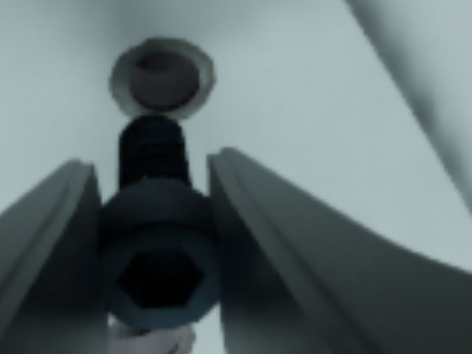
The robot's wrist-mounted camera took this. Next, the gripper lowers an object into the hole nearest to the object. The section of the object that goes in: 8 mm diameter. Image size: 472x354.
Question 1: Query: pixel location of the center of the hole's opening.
(164, 81)

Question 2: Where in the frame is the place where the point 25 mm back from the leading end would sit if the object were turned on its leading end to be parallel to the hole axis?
(169, 289)

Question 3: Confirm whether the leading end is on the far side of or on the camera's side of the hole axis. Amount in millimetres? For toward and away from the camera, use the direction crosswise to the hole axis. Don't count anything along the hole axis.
far side, 4.5 mm

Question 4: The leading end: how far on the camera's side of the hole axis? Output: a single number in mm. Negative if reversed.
-4.5

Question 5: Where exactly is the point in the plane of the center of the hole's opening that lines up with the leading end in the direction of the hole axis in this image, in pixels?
(148, 114)

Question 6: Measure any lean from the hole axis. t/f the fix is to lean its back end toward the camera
false

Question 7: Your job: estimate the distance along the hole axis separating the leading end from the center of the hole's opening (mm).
6.1 mm

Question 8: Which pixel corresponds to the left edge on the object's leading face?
(118, 146)

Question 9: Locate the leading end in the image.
(151, 142)

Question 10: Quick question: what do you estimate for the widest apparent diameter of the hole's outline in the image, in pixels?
72 px

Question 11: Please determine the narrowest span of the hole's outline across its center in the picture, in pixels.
60 px
